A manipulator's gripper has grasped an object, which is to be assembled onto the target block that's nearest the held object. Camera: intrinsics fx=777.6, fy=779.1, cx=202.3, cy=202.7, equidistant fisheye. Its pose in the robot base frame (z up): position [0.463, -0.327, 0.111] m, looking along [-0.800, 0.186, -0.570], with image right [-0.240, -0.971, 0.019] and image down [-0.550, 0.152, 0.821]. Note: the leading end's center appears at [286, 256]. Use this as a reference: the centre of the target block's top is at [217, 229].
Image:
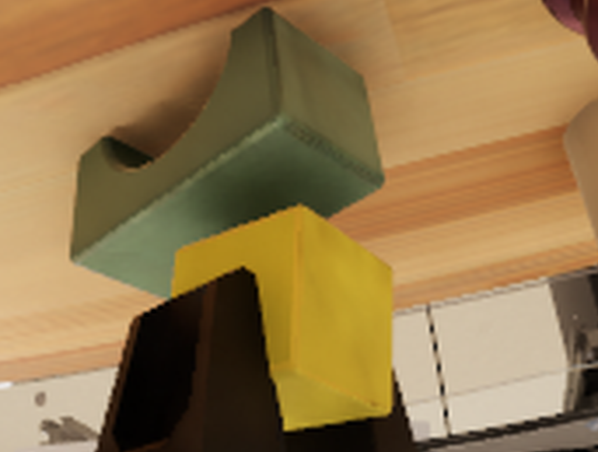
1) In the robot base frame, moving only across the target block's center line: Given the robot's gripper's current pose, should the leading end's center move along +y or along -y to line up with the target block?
+y
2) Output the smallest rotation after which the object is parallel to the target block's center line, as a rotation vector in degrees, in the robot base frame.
[7, 3, 0]
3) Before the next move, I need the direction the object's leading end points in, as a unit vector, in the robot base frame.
[0.05, -0.13, -0.99]
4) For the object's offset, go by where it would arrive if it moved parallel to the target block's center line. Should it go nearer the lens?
No
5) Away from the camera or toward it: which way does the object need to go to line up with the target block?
away
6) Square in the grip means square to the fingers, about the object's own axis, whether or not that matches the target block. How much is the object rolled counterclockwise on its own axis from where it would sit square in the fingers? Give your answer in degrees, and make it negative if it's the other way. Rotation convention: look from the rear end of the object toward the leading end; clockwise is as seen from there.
-2
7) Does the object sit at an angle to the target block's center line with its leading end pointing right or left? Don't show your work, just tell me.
right
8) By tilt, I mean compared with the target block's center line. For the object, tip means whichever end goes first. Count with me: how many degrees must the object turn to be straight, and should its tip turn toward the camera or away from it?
4 degrees, away from the camera.
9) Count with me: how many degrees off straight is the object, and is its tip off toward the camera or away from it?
4 degrees, toward the camera.
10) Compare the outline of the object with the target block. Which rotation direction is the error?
Clockwise
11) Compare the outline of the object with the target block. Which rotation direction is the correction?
Counterclockwise
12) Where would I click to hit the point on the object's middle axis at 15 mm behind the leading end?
[282, 332]
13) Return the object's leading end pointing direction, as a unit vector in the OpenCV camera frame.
[0.09, -0.86, 0.50]
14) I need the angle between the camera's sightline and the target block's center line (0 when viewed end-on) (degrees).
57
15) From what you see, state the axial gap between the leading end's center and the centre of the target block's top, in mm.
8.8
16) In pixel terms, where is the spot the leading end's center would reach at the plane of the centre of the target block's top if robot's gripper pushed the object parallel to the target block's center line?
[282, 217]
